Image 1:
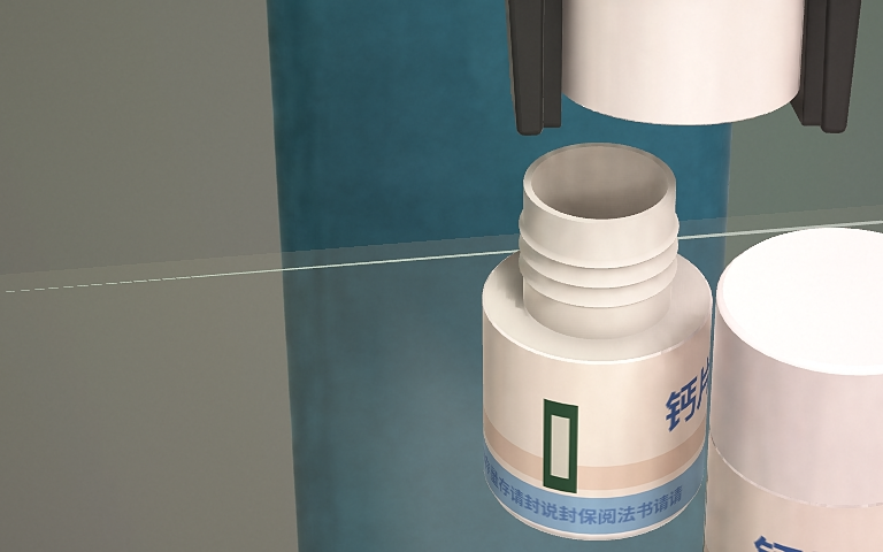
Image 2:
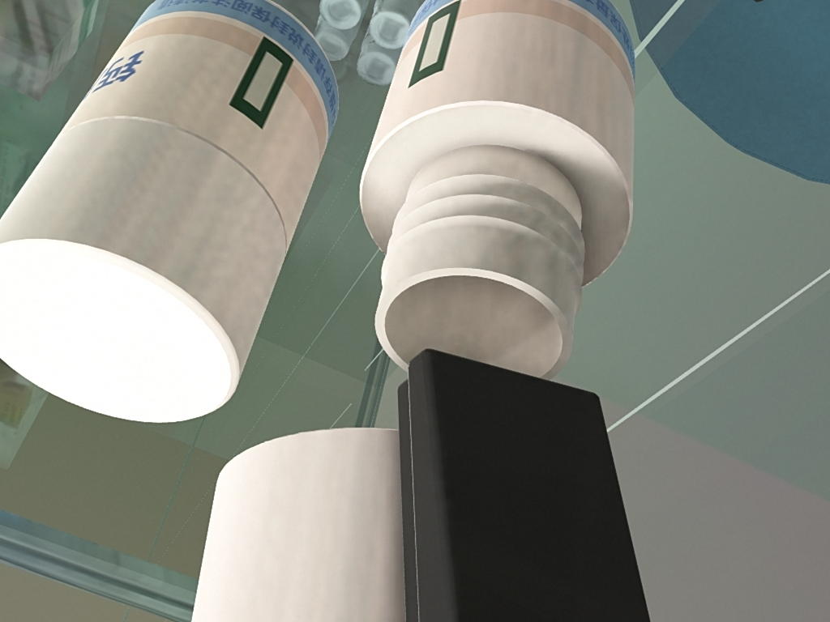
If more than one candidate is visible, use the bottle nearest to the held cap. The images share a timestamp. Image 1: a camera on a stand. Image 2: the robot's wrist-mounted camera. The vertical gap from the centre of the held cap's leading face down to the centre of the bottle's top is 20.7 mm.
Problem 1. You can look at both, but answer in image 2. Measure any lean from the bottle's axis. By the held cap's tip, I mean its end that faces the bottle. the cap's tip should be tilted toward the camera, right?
no
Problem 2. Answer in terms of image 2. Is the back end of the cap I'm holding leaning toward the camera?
No.
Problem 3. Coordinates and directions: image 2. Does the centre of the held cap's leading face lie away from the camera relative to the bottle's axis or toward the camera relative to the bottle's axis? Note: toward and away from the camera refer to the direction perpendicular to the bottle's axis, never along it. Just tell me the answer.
away
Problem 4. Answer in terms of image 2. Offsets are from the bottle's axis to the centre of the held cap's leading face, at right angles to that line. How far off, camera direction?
10.0 mm too far from the camera.
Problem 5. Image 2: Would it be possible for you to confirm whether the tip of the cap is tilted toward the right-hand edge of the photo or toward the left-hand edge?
It is tilted toward the left-hand edge.
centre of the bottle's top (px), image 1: (599, 182)
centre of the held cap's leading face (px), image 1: (677, 81)
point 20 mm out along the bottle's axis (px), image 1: (601, 80)
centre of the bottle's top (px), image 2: (472, 337)
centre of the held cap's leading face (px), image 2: (380, 501)
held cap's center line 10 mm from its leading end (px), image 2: (375, 580)
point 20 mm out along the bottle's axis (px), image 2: (450, 468)
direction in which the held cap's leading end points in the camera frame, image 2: [0.04, -0.82, 0.57]
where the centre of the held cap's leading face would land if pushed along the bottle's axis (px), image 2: (409, 370)
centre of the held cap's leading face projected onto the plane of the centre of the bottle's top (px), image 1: (672, 187)
